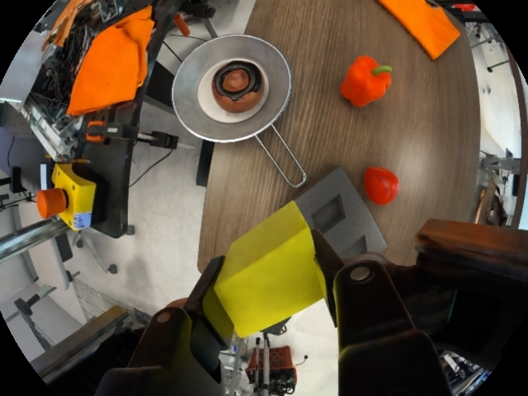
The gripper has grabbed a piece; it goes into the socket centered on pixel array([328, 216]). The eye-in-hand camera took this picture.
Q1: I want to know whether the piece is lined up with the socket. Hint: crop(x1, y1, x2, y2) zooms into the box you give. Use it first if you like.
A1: crop(130, 110, 410, 390)
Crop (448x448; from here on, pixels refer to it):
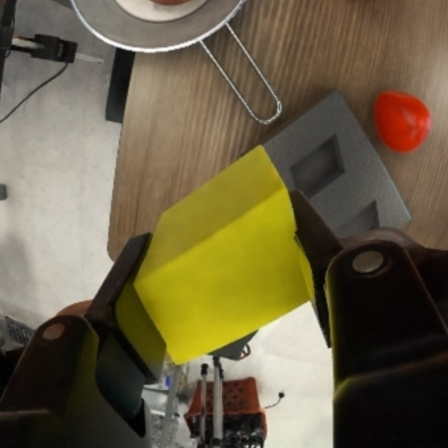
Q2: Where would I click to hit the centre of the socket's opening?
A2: (318, 170)
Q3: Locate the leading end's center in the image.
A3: (222, 218)
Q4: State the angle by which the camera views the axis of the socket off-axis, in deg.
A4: 22
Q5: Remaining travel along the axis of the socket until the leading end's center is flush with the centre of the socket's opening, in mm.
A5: 115.1 mm
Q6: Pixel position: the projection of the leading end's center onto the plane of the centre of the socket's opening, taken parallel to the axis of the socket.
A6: (223, 150)
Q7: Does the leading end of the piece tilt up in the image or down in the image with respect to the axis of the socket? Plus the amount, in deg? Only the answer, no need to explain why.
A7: 1° up
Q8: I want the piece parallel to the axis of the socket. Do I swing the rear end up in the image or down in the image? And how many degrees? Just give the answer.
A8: 1° up
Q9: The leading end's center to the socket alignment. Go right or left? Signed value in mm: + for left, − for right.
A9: -67.1
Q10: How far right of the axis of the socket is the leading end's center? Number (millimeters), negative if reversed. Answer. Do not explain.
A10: -67.1
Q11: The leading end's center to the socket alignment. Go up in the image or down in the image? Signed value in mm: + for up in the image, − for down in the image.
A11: -13.7
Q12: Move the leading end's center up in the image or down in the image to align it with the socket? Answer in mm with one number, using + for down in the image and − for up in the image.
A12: +13.7
